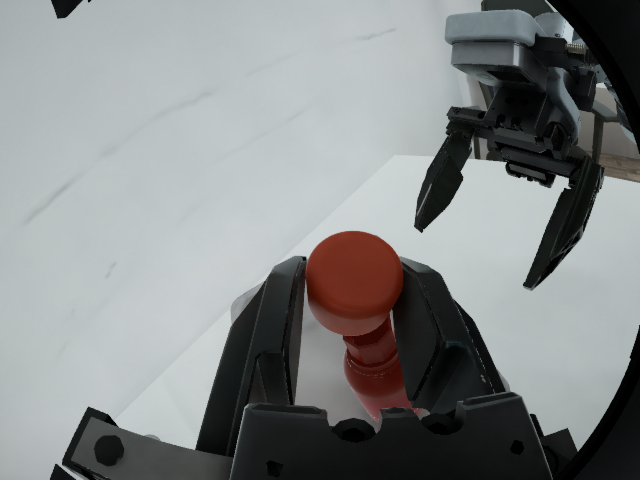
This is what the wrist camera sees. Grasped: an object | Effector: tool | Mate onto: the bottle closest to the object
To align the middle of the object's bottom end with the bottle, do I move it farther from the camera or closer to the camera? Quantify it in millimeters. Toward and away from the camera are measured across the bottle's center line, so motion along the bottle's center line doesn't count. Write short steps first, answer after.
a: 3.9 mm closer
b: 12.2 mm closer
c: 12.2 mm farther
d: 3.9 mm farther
Bottom at [350, 295], bottle at [366, 326]
Gap along the axis ≈ 35.9 mm
Pushed straight on, it lands at [372, 347]
Its miss has a component of 21.3 px closer to the camera
Scale that way ≈ 1.75 px/mm
Offset = 21.3 / 1.75 = 12.2 mm
Answer: c
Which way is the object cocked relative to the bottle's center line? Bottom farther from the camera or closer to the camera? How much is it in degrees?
farther, 24 degrees
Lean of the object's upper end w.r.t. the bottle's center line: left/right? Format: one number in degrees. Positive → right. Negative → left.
14
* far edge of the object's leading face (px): [340, 259]
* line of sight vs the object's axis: 25 degrees
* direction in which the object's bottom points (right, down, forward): [0.00, 0.57, 0.82]
